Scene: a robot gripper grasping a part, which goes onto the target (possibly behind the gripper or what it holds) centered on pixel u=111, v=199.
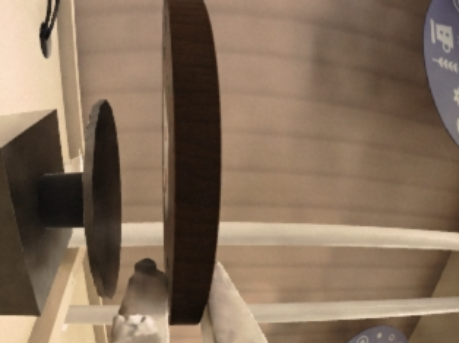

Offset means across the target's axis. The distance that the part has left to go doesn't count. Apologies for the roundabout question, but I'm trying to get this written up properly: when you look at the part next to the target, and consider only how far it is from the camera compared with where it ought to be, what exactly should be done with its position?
Move it closer to the camera

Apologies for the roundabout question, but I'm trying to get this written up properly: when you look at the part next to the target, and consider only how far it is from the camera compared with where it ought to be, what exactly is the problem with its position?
It's too far from the camera

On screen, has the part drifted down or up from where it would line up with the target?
Up

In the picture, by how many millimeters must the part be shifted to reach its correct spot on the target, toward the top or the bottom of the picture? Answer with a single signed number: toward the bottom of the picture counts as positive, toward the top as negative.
+16.2 mm
